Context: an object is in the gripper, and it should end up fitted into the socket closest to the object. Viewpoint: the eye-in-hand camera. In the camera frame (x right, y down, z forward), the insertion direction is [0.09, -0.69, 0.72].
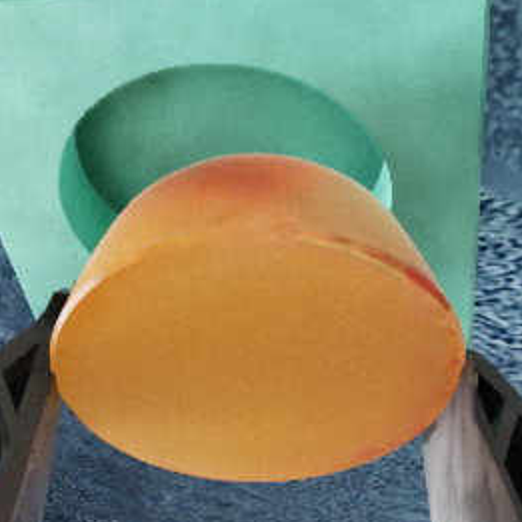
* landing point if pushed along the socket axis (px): (256, 207)
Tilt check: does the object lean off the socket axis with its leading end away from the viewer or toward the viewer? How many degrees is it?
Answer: 0°
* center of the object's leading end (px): (253, 253)
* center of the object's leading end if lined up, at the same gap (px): (217, 248)
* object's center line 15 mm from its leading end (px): (255, 364)
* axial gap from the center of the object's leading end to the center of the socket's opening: 7.4 mm
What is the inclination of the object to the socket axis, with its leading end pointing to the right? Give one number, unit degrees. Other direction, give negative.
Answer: -4
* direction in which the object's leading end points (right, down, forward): [0.02, -0.70, 0.72]
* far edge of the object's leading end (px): (244, 341)
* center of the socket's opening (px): (222, 202)
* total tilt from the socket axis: 4°
